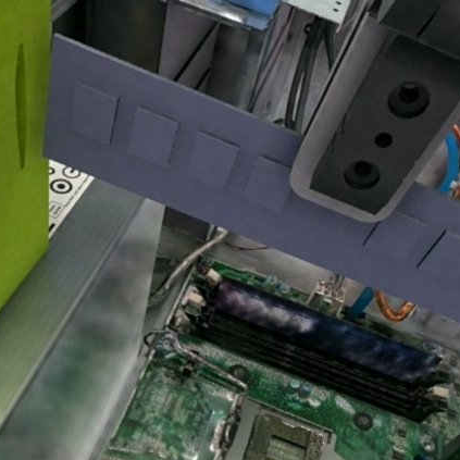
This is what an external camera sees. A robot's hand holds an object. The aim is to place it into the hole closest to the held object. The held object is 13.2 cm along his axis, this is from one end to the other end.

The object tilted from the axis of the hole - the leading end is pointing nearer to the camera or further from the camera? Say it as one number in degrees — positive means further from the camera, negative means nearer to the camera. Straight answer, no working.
-5
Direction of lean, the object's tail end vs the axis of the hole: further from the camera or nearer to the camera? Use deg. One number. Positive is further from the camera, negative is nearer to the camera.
5
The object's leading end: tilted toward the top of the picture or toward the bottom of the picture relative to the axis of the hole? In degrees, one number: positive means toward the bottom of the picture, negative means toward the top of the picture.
-2
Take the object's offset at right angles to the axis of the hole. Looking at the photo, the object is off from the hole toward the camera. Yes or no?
Yes
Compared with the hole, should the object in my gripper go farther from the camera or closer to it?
It should go farther from the camera.
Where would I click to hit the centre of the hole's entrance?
(21, 111)
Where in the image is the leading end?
(48, 99)
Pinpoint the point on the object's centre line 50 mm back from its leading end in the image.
(261, 186)
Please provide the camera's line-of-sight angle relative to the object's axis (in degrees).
72°
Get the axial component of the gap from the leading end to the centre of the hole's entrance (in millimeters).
5.6 mm
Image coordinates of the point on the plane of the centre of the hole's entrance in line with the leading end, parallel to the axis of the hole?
(24, 90)
